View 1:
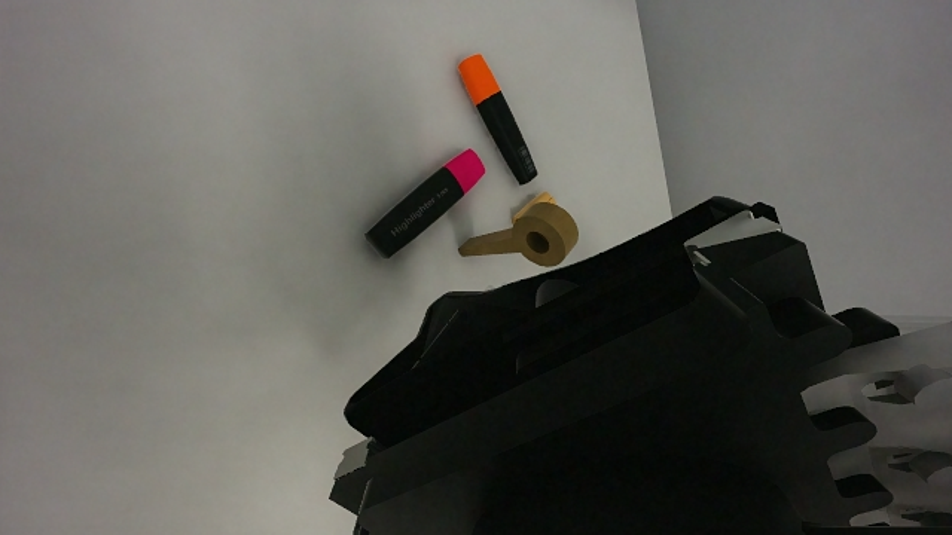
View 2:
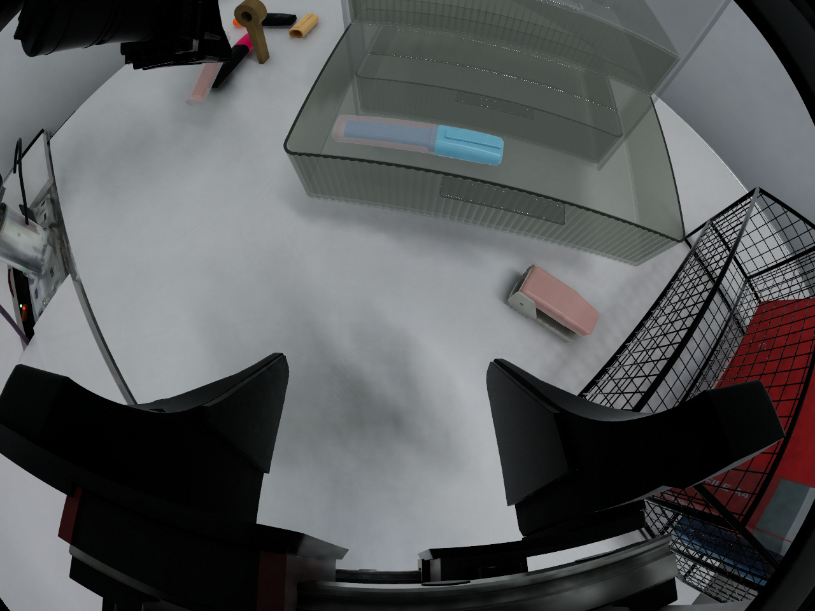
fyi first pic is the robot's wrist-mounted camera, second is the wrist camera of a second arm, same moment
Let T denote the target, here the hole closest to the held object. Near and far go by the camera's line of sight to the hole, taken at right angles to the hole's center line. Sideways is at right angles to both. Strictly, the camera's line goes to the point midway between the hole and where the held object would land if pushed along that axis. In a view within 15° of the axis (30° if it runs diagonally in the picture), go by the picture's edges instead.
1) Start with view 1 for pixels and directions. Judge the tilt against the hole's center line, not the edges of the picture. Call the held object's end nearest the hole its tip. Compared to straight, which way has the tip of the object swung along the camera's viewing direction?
Toward the camera
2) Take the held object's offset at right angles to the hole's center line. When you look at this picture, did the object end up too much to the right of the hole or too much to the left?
right
